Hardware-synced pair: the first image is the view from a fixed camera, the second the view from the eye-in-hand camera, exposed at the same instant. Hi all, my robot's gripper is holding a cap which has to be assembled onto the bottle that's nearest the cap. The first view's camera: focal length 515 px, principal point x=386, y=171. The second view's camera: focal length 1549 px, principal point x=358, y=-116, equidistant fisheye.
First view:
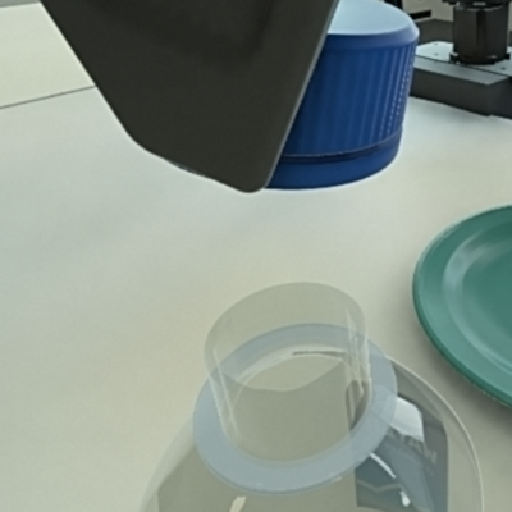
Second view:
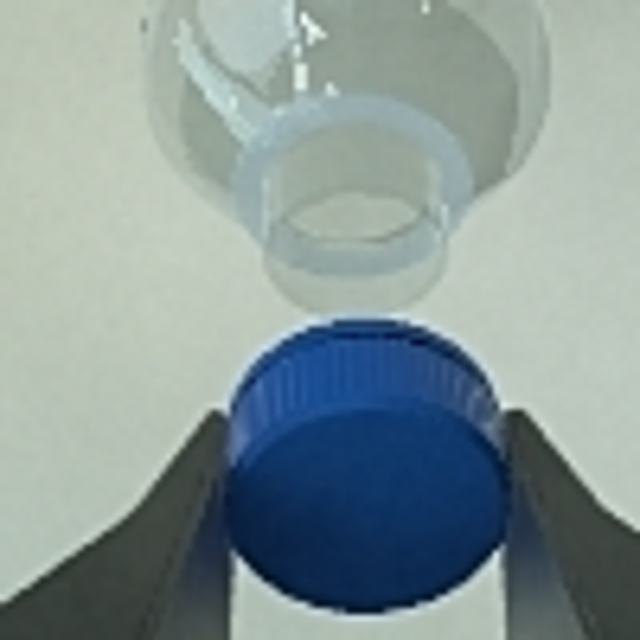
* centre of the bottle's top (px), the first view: x=286, y=332
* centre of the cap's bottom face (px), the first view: x=276, y=127
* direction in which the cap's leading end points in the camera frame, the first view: [-0.17, 0.88, 0.45]
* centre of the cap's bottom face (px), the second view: x=363, y=430
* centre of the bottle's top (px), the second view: x=356, y=254
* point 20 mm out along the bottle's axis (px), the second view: x=361, y=368
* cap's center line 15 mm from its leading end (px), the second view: x=369, y=516
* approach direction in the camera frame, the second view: [-0.03, -0.48, 0.88]
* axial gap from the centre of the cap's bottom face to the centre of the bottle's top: 32.7 mm
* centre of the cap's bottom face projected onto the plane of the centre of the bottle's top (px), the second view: x=354, y=236
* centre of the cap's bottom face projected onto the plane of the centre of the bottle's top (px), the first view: x=307, y=332

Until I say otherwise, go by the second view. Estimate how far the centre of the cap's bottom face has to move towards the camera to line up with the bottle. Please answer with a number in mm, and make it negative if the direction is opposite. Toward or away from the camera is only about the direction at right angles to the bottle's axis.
-3.2

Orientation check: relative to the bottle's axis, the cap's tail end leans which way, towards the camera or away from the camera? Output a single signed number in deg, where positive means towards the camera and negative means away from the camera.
12

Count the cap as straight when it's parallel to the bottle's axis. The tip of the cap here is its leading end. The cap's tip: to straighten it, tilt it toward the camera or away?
Toward, by 12°.

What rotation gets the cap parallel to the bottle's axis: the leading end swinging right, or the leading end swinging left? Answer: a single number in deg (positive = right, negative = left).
1
